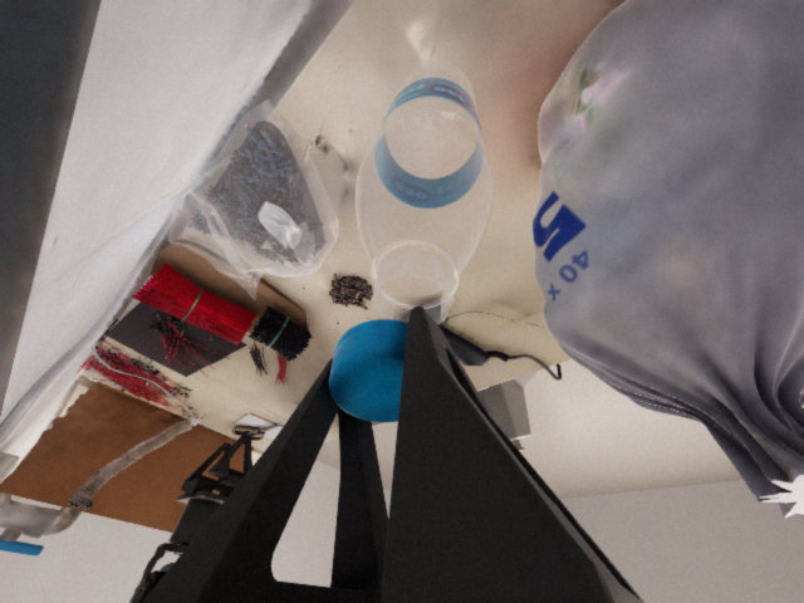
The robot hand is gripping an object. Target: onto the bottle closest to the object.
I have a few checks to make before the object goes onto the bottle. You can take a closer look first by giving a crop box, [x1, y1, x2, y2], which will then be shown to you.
[310, 220, 510, 420]
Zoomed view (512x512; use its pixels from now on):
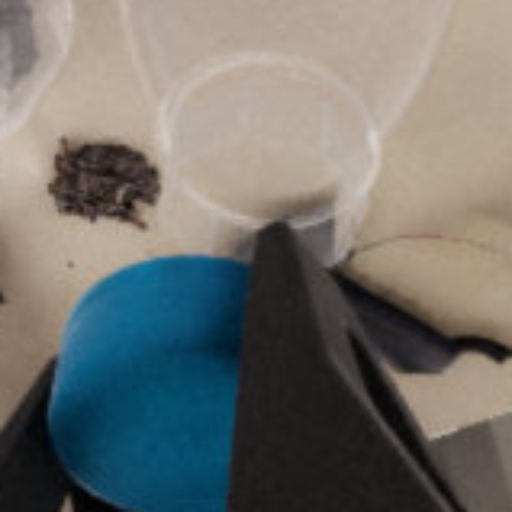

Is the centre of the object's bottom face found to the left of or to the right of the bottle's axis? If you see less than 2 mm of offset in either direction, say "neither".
Left

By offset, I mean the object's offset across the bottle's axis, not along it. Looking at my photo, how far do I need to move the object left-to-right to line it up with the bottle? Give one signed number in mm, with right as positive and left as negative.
+5.9 mm

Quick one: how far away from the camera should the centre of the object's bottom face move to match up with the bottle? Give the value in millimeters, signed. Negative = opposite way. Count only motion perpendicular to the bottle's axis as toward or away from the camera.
-13.2

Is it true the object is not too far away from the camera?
No

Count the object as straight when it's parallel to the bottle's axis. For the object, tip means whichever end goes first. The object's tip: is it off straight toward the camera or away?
Away, by 9°.

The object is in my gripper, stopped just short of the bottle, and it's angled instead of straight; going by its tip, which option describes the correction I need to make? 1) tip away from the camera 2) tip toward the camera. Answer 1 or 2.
2

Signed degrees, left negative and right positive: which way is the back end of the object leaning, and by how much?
+6°

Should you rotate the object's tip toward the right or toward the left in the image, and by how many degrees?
Toward the right, 6°
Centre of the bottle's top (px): (259, 215)
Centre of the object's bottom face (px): (192, 351)
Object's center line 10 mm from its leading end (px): (190, 413)
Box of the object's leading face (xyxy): [62, 252, 321, 433]
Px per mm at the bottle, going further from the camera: 5.5
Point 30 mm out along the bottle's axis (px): (234, 426)
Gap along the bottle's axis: 12.7 mm
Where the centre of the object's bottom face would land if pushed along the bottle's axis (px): (205, 275)
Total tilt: 11°
